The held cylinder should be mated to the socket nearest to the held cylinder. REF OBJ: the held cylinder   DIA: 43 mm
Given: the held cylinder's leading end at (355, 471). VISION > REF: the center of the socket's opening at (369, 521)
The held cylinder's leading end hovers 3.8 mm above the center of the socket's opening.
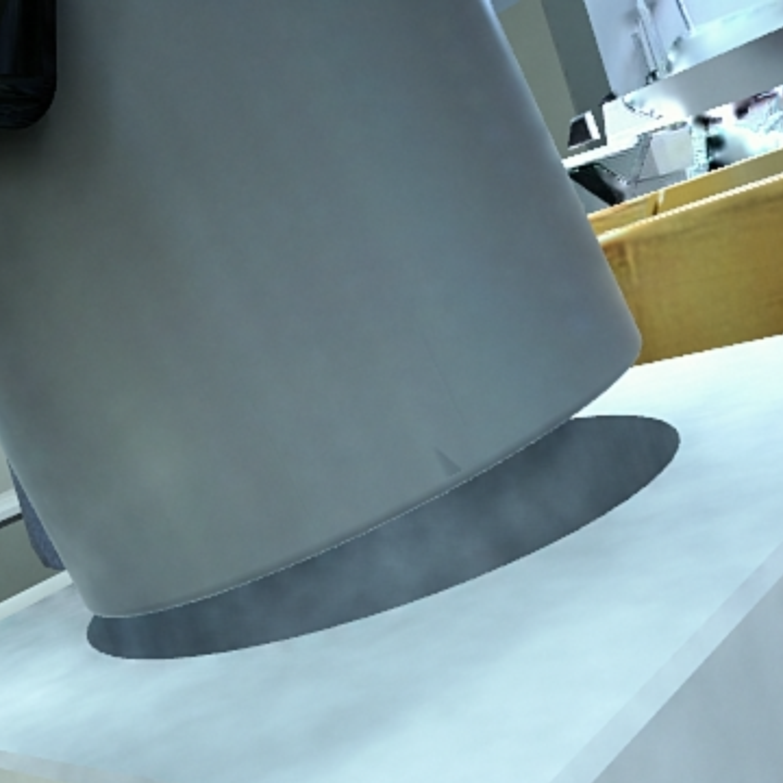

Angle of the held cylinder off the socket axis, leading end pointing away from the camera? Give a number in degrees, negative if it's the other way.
-1

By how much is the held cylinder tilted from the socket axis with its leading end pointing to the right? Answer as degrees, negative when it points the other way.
7

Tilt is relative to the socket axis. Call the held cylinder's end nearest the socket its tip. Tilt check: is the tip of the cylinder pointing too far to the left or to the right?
right
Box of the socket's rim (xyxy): [87, 414, 677, 659]
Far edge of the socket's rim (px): (352, 473)
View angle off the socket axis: 77°
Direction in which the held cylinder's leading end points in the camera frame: [0.45, 0.89, 0.11]
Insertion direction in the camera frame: [0.34, 0.93, 0.14]
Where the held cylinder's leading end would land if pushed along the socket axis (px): (372, 519)
